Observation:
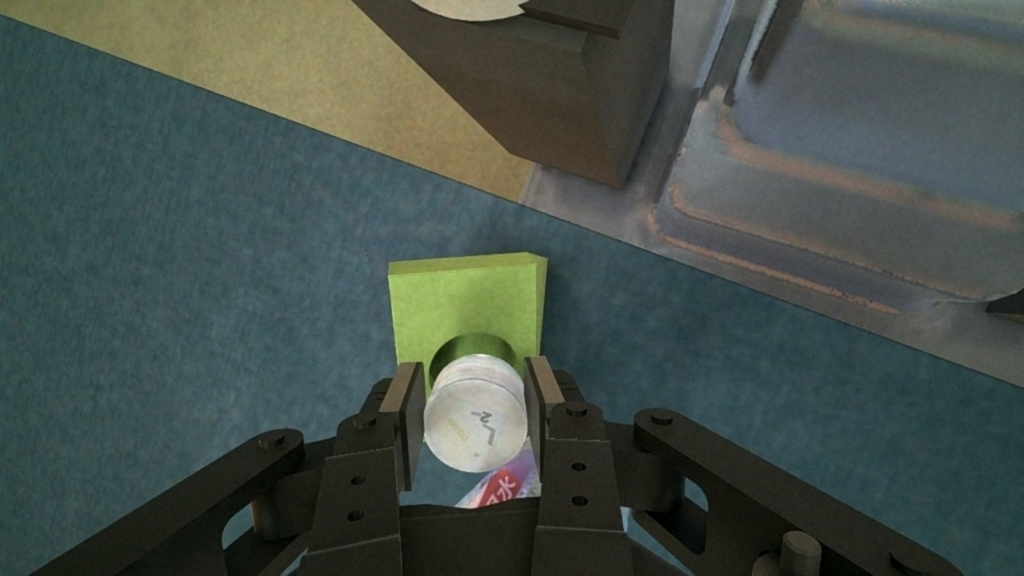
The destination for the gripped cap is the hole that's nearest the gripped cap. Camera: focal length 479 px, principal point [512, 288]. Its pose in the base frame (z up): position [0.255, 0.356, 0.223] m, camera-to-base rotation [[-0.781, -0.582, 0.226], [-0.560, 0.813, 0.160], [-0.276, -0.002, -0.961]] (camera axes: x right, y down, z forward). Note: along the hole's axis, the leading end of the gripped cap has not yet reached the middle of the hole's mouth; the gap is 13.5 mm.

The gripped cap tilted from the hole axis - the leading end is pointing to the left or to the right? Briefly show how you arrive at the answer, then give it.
Leading end at [479, 396]
20 mm back along its center line: [475, 425]
If it were straight, that would be at [489, 430]
The difference has a component of 12.3 px to the left
At about 3.21 px/mm, that's 12.3 / 3.21 = 3.8 mm
Its tail end leans asin(3.8 / 20) = 11° that way, so its leading end points to the right
Final answer: right
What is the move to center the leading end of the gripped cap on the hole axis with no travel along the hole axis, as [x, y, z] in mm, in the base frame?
[0.7, -1.6, 0.5]
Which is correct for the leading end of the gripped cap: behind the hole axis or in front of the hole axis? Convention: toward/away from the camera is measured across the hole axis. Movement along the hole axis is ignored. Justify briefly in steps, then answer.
Leading end at [479, 396], hole at [474, 373]
Gap along the axis ≈ 13.5 mm
Pushed straight in, it lands at [474, 377]
Its miss has a component of 4.0 px away from the viewer
Scale that way ≈ 2.29 px/mm
Offset = 4.0 / 2.29 = 1.7 mm
Final answer: behind
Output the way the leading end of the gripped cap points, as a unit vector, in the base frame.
[0.36, -0.04, -0.93]
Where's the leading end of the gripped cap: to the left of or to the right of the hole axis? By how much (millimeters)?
left, 0.6 mm
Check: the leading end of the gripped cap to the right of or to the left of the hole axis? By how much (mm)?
left, 0.6 mm
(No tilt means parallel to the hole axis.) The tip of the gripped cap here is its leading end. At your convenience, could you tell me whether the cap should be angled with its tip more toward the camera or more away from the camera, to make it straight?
Toward
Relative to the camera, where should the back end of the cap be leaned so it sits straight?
Away from the camera
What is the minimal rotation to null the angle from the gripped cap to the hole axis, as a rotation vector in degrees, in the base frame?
[2, -14, 1]
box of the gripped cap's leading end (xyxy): [433, 353, 525, 437]
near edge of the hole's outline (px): [463, 333]
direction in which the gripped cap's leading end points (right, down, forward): [0.00, -0.24, 0.97]
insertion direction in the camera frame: [-0.22, -0.33, 0.92]
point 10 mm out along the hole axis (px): [478, 386]
